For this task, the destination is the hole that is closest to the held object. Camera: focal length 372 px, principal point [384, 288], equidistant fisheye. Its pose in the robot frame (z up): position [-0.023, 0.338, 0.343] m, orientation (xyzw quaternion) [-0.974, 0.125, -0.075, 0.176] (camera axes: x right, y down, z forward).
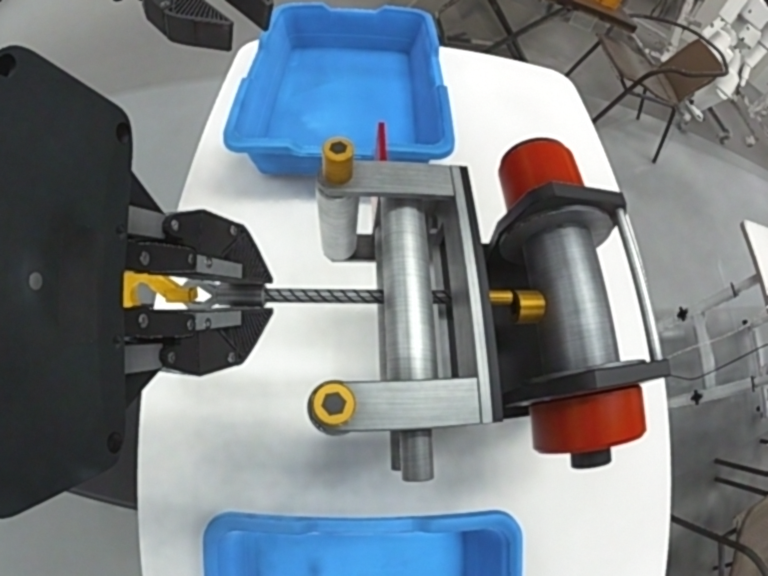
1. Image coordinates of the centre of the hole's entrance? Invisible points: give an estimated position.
[513, 307]
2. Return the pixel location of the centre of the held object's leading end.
[510, 297]
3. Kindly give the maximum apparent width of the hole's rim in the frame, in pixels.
15
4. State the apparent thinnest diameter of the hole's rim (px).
6
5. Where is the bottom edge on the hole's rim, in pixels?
[513, 315]
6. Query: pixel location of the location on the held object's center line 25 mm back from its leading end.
[471, 297]
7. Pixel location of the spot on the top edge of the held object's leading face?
[510, 290]
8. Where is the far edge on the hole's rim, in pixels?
[510, 307]
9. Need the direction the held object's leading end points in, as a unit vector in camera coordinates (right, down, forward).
[0.99, 0.01, 0.10]
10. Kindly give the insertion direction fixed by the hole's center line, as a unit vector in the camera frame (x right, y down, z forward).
[1.00, 0.00, 0.10]
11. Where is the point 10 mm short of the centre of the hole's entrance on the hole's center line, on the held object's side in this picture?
[498, 307]
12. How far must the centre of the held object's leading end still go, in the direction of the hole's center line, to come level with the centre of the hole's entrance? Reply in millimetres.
4 mm
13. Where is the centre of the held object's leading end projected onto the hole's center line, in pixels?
[507, 307]
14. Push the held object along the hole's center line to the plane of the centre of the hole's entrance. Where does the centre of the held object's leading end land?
[516, 297]
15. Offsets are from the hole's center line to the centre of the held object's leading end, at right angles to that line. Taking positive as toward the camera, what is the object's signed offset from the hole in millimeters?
+4 mm
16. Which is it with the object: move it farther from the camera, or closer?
Move it farther from the camera, 4 mm.
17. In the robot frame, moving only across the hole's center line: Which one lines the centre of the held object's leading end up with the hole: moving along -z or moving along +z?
-z
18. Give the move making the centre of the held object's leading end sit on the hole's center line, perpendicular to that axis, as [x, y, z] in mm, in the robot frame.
[-0.9, -3.9, -6.1]
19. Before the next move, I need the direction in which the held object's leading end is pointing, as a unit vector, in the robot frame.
[0.97, -0.25, 0.00]
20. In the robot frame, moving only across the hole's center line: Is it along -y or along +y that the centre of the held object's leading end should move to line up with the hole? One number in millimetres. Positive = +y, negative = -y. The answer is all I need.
-4
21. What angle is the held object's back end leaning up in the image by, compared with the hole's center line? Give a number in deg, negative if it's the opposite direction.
0
